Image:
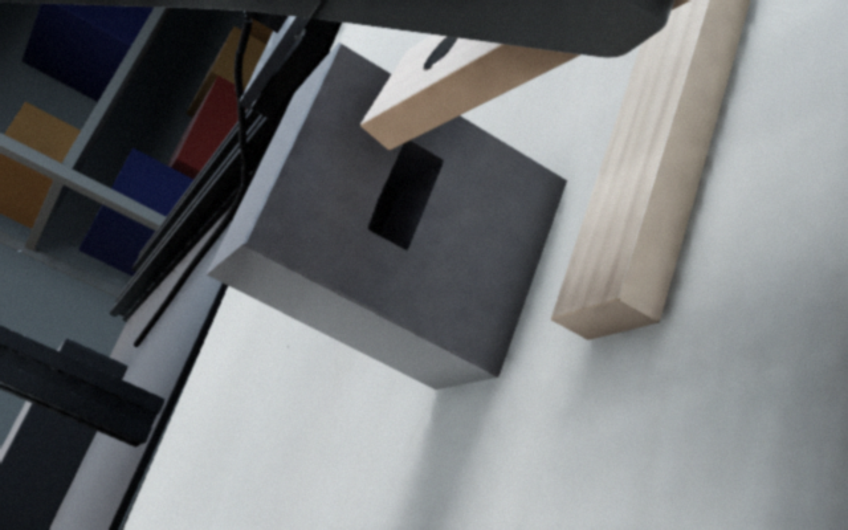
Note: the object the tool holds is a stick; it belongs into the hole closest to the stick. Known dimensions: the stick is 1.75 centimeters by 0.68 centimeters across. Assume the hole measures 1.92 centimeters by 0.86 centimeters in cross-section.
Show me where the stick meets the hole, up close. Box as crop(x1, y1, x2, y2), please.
crop(200, 0, 620, 420)
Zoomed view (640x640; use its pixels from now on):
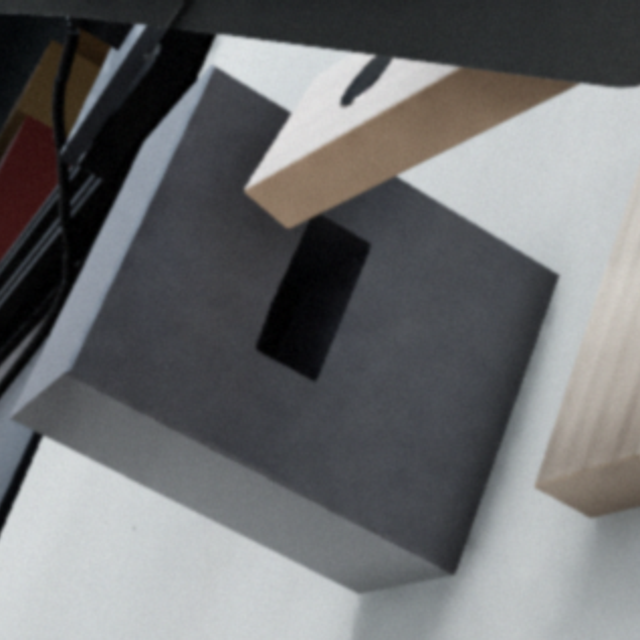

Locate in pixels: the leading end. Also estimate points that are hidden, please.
[301, 152]

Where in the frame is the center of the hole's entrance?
[313, 294]

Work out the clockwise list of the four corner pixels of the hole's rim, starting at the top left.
[311, 209], [372, 244], [316, 382], [252, 347]

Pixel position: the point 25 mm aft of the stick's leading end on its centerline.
[436, 75]

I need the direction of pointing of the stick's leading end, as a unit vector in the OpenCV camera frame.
[-0.53, 0.15, 0.83]

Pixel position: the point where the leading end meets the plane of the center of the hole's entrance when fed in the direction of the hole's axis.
[255, 192]

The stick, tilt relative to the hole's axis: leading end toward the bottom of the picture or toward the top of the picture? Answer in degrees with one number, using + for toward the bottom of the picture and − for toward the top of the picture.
-2

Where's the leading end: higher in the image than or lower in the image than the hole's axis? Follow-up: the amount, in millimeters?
higher, 11.4 mm

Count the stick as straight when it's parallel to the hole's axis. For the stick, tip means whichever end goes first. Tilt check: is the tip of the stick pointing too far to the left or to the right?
left

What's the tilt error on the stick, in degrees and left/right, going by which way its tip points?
7° left

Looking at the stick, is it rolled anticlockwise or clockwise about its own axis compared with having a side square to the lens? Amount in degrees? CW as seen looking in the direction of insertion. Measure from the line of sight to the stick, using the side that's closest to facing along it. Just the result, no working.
anticlockwise, 23°

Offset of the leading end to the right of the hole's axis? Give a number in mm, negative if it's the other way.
-7.6

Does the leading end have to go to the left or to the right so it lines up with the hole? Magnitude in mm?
right, 7.6 mm

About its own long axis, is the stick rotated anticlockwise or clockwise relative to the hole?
clockwise

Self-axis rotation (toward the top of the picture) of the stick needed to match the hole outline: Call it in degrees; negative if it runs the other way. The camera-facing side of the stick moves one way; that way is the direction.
-8
